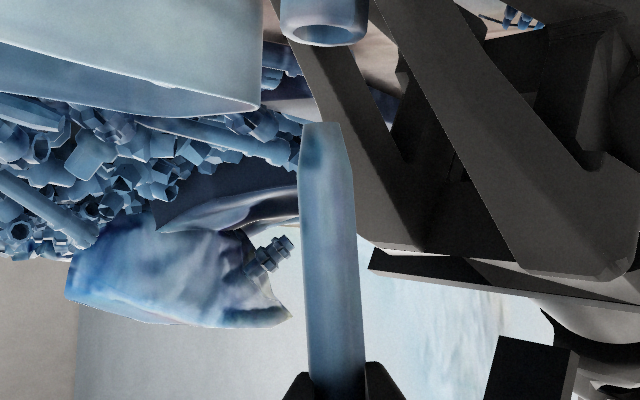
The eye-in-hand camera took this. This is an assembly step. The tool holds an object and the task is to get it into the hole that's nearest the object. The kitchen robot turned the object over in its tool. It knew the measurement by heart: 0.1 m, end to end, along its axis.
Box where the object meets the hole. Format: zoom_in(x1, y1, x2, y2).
zoom_in(150, 0, 510, 360)
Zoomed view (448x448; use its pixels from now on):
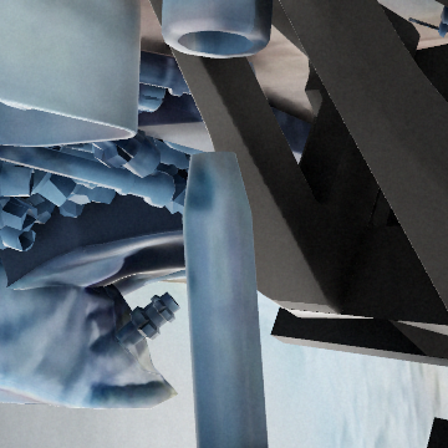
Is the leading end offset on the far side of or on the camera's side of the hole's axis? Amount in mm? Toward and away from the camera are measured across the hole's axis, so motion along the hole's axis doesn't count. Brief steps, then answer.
Leading end at (212, 155), hole at (215, 42)
Gap along the axis ≈ 14.5 mm
Pushed straight in, it lands at (217, 58)
Its miss has a component of 16.0 px away from the camera
Scale that way ≈ 2.05 px/mm
Offset = 16.0 / 2.05 = 7.8 mm
So: 7.8 mm to the far side
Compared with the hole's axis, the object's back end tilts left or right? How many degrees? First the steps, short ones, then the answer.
Leading end at (212, 155)
30 mm back along its center line: (226, 355)
If it were straight, that would be at (202, 356)
The difference has a component of 23.5 px right
At about 6.73 px/mm, that's 23.5 / 6.73 = 3.5 mm
Its back end leans asin(3.5 / 30) = 7° that way, so its leading end points left
So: 7° right
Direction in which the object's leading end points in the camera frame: [-0.07, -1.00, 0.02]
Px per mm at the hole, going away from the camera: 2.2
